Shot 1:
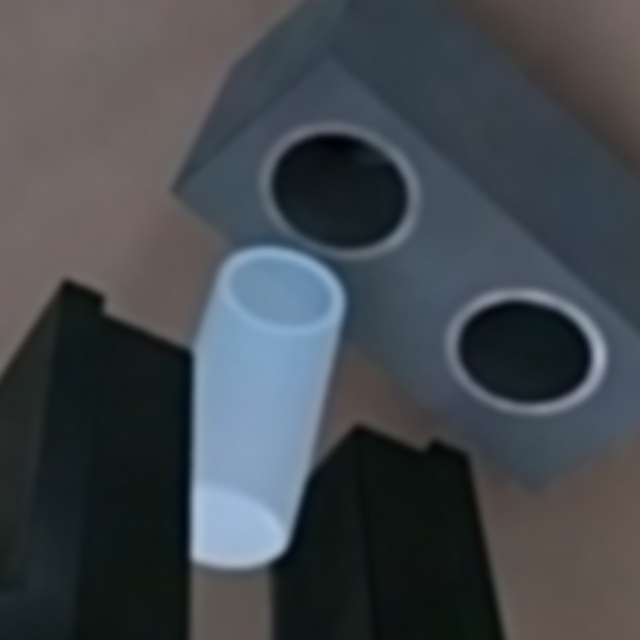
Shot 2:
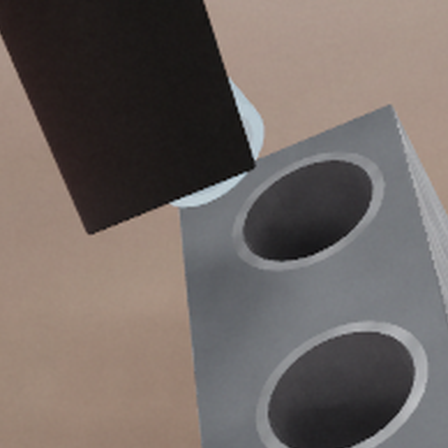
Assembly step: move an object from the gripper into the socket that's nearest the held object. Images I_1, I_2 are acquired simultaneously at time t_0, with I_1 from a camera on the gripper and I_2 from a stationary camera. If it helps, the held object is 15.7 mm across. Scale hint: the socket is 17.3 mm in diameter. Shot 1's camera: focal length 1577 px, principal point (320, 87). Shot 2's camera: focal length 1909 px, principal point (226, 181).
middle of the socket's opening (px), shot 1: (339, 192)
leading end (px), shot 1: (280, 292)
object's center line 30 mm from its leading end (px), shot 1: (220, 508)
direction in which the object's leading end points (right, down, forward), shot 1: [0.19, -0.66, 0.73]
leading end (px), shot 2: (208, 153)
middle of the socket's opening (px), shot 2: (307, 209)
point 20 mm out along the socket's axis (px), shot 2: (240, 89)
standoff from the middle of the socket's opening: 13.7 mm
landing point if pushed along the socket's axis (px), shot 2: (254, 233)
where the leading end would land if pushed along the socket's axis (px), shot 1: (304, 225)
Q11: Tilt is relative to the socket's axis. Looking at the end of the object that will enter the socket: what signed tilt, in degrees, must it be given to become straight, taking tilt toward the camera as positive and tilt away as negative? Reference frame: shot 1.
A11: -9.9°
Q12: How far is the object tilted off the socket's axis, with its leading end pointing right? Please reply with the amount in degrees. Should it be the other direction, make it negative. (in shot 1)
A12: -2.9
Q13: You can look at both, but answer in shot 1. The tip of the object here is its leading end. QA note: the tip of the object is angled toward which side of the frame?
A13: Left
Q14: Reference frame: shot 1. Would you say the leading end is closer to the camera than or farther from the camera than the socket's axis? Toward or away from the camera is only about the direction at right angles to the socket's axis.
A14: farther
